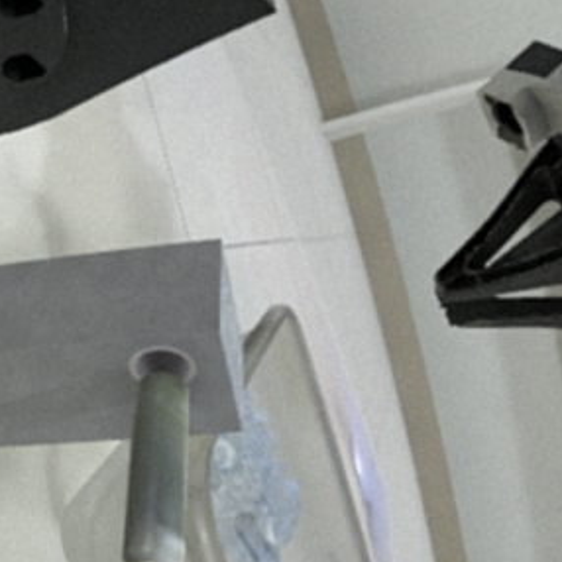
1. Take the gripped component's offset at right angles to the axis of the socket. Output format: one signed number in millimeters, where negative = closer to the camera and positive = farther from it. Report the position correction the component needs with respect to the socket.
-2

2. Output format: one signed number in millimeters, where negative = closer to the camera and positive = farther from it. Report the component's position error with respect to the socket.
2

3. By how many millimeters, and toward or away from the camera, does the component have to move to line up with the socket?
2 mm toward the camera.

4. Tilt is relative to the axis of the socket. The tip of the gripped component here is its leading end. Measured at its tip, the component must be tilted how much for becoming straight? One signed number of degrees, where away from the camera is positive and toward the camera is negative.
-2°

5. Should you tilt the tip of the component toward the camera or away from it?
toward

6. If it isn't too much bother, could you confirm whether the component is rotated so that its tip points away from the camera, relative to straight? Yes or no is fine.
Yes
